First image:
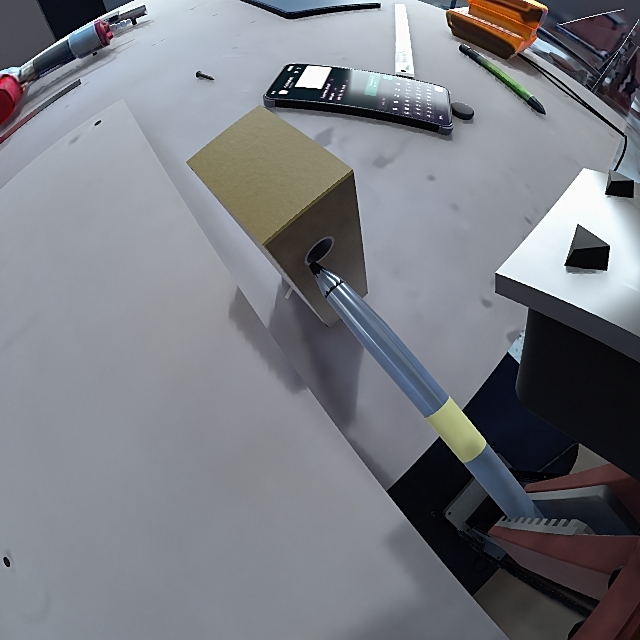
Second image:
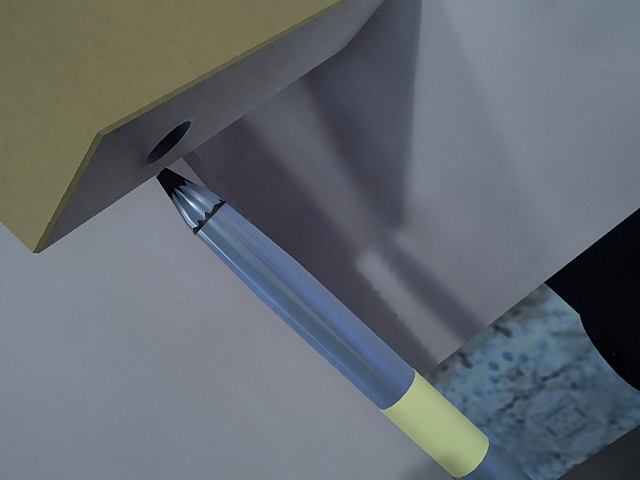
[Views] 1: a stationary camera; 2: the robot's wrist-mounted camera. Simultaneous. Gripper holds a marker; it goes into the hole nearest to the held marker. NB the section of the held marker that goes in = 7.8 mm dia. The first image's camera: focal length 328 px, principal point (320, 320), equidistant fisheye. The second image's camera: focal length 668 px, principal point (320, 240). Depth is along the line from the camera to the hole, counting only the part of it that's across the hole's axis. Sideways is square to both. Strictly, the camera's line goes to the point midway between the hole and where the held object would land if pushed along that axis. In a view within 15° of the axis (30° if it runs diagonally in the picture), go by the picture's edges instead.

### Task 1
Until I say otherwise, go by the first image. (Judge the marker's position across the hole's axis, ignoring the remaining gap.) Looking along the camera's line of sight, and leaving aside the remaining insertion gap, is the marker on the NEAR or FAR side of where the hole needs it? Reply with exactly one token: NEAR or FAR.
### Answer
NEAR
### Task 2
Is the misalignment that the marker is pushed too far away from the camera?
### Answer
No
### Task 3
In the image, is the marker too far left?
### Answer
Yes
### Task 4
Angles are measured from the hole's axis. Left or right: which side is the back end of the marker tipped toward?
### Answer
Left
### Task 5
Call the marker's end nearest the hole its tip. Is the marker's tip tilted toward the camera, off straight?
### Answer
Yes.
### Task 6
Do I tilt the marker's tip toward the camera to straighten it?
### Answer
No.
